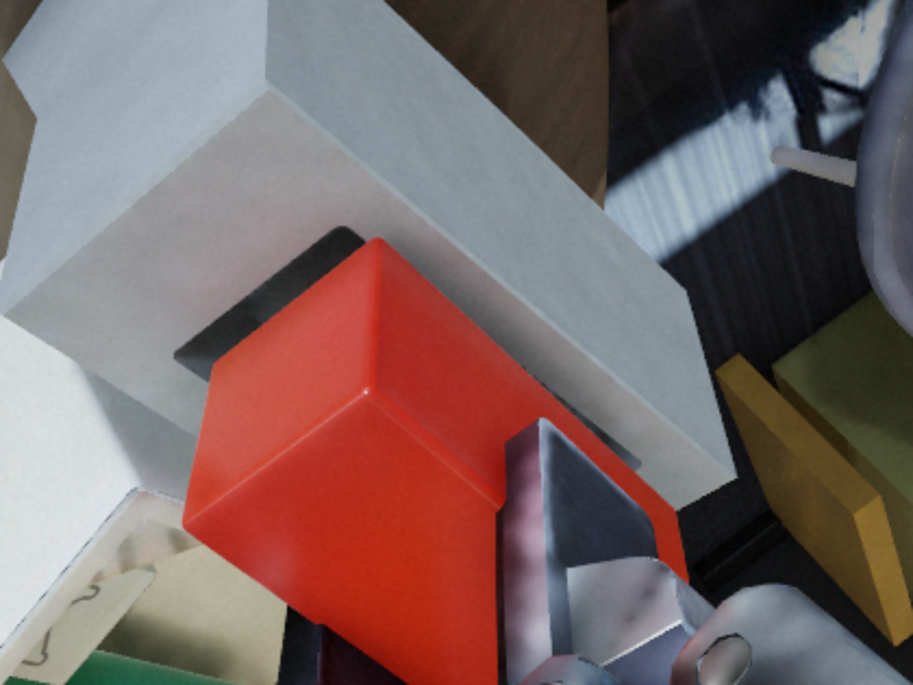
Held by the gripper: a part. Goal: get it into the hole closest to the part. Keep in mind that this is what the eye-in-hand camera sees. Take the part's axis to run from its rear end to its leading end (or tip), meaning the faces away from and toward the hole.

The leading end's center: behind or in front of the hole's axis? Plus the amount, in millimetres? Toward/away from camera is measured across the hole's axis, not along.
0 mm
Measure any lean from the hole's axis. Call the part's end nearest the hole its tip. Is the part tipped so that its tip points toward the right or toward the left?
Its tip points toward the right.
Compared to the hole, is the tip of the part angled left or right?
Right.
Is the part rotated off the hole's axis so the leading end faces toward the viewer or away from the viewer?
away
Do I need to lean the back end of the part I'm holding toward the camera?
No.
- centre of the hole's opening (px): (420, 413)
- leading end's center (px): (454, 437)
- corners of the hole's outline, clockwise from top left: (167, 355), (342, 222), (646, 465), (480, 561)
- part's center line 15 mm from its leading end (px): (456, 516)
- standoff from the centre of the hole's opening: 5 mm
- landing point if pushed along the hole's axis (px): (451, 408)
